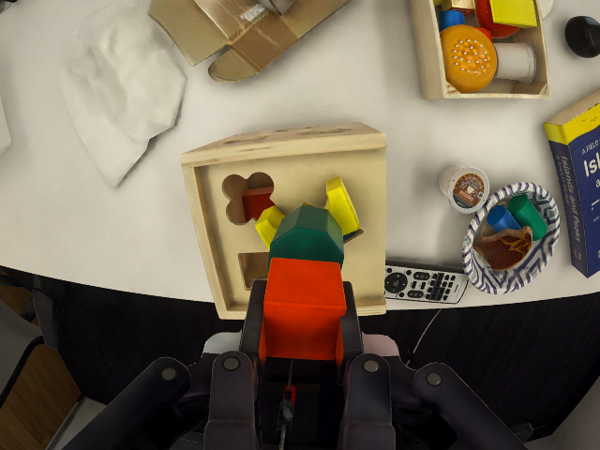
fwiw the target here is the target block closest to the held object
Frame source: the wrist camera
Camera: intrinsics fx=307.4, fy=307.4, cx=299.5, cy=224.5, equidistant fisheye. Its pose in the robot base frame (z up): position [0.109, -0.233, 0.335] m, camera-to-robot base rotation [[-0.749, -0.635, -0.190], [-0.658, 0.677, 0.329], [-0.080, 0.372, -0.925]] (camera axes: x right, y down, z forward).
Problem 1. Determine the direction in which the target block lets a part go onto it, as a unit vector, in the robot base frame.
[0.00, 0.00, -1.00]
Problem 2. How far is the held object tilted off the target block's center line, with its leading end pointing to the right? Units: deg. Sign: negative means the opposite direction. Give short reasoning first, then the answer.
Leading end at [302, 287]
20 mm back along its center line: [302, 318]
If it were straight, that would be at [298, 315]
The difference has a component of 3.7 px to the right
At about 2.59 px/mm, that's 3.7 / 2.59 = 1.4 mm
Its tail end leans asin(1.4 / 20) = 4° that way, so its leading end points to the left
=> -4
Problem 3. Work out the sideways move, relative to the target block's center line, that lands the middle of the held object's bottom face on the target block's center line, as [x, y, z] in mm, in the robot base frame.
[-0.4, 1.2, 0.0]
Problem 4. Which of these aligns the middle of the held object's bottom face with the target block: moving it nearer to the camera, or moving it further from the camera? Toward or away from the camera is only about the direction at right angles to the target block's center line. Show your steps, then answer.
Leading end at [302, 287], target block at [304, 264]
Gap along the axis ≈ 22.7 mm
Pushed straight on, it lands at [305, 262]
Its miss has a component of 2.0 px nearer to the camera
Scale that way ≈ 1.72 px/mm
Offset = 2.0 / 1.72 = 1.2 mm
=> Further
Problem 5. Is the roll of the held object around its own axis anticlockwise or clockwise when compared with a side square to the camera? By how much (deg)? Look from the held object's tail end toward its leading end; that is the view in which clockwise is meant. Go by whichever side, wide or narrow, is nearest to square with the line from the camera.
4° clockwise
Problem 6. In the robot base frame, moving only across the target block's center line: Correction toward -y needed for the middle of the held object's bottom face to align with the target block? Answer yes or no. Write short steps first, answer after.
Move to the right ≈ -0.4 mm, along [-0.82, -0.58, 0.00]
Move further from the camera ≈ 1.2 mm, along [-0.58, 0.82, 0.00]
y: -0.4 × -0.58 + 1.2 × 0.82 = 1.2 mm
=> No
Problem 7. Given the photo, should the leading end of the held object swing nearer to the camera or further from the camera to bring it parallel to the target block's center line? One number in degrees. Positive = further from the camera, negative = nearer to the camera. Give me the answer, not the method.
4
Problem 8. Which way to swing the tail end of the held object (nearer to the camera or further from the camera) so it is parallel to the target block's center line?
Nearer
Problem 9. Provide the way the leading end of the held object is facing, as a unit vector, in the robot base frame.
[0.10, -0.02, -0.99]
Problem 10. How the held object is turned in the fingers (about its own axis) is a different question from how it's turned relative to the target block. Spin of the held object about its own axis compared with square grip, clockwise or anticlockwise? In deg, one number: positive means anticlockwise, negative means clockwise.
-4
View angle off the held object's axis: 38°
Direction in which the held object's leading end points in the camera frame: [0.02, -0.45, 0.89]
